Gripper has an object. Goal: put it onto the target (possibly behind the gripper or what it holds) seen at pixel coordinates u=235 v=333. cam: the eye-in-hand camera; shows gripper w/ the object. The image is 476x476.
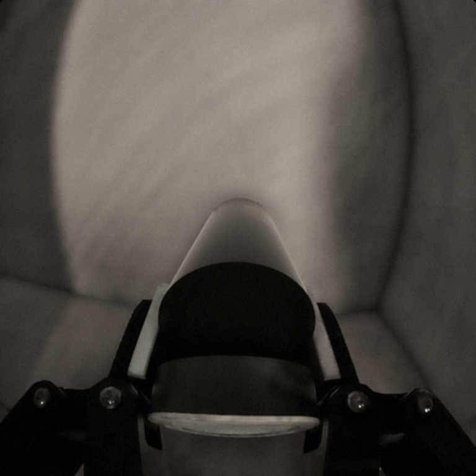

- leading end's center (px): [234, 385]
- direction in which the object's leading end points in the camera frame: [0.02, -0.59, 0.80]
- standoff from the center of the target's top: 7 mm
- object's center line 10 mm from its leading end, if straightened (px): [232, 417]
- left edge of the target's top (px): [158, 326]
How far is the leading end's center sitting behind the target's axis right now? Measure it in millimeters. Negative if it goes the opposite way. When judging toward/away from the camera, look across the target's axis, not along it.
13
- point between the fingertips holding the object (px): [235, 300]
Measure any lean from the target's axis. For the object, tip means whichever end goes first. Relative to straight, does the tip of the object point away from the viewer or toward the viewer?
toward
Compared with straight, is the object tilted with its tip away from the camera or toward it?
It's tilted with its tip toward the camera.
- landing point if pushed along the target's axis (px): [235, 365]
